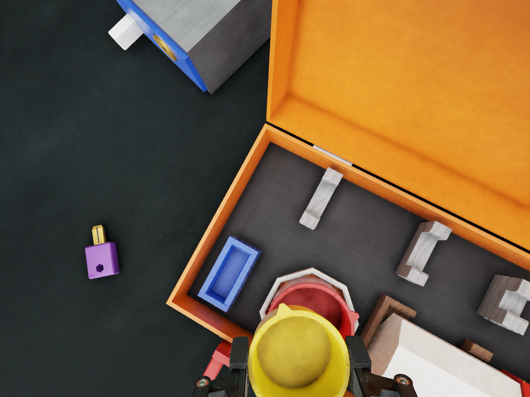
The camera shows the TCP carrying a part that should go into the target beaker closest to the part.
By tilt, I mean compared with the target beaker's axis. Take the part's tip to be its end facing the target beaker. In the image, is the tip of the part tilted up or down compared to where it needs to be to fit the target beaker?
down

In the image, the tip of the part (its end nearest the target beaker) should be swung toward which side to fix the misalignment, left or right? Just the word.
right

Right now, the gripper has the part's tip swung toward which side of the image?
Left

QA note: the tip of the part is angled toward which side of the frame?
Left

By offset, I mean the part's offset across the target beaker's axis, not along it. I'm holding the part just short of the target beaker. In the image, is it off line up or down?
down

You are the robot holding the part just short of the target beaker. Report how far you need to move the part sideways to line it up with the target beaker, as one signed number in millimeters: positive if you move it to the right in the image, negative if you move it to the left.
+10.2 mm

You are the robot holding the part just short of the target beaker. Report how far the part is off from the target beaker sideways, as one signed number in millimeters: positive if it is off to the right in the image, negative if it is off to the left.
-10.2 mm
